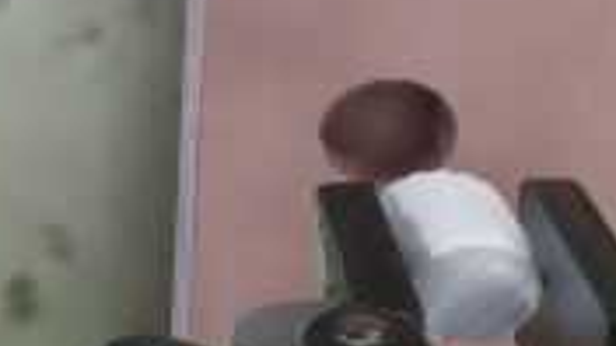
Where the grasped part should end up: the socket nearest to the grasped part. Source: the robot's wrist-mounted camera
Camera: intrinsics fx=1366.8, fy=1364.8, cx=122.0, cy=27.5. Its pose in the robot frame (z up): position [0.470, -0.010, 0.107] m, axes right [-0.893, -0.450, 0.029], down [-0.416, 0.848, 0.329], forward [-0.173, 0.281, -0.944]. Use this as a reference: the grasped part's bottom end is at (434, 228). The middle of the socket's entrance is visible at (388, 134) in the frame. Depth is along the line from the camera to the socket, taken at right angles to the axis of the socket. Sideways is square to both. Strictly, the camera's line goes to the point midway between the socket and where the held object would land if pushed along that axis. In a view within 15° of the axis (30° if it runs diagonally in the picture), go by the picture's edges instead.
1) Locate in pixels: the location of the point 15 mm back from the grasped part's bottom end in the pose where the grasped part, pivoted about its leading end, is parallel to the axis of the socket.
(467, 290)

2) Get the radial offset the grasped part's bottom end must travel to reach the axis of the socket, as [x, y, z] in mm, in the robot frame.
[-1.7, 0.8, 0.0]

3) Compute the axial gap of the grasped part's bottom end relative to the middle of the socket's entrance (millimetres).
32.4 mm

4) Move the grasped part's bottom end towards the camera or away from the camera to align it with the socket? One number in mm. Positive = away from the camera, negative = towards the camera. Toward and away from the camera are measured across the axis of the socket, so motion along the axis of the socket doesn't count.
1.8

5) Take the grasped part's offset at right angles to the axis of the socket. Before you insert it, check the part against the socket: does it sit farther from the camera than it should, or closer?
Closer

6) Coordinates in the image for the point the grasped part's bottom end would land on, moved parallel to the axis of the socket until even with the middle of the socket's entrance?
(380, 125)

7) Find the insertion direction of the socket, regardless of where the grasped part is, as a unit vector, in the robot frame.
[0.00, 0.00, -1.00]

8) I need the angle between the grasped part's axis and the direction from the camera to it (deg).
31°

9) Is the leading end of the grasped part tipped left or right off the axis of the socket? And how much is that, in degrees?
Left, 1°

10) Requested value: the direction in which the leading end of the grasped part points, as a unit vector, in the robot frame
[0.02, 0.01, -1.00]

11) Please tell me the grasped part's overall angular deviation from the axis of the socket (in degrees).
1°
